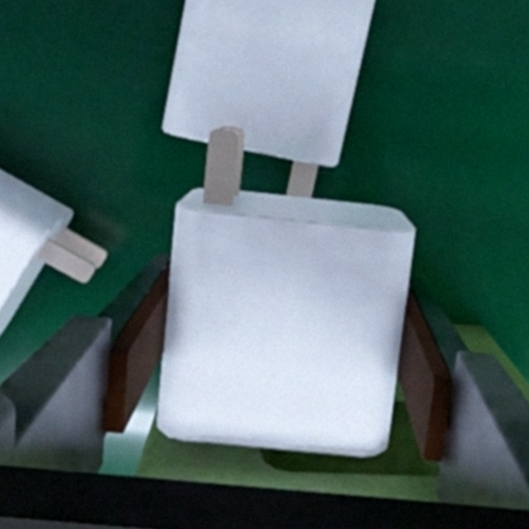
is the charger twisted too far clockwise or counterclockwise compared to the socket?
clockwise
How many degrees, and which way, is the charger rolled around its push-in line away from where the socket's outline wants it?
3.1° clockwise.
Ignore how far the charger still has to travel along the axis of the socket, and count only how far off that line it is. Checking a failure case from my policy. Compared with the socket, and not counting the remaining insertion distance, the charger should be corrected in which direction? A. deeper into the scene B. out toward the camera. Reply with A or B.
A
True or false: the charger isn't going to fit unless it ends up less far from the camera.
False
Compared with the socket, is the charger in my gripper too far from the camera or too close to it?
It's too close to the camera.
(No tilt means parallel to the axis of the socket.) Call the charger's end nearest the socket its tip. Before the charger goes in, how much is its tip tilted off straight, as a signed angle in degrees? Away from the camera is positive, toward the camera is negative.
-3.0°
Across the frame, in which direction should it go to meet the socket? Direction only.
right
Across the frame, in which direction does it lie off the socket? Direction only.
left
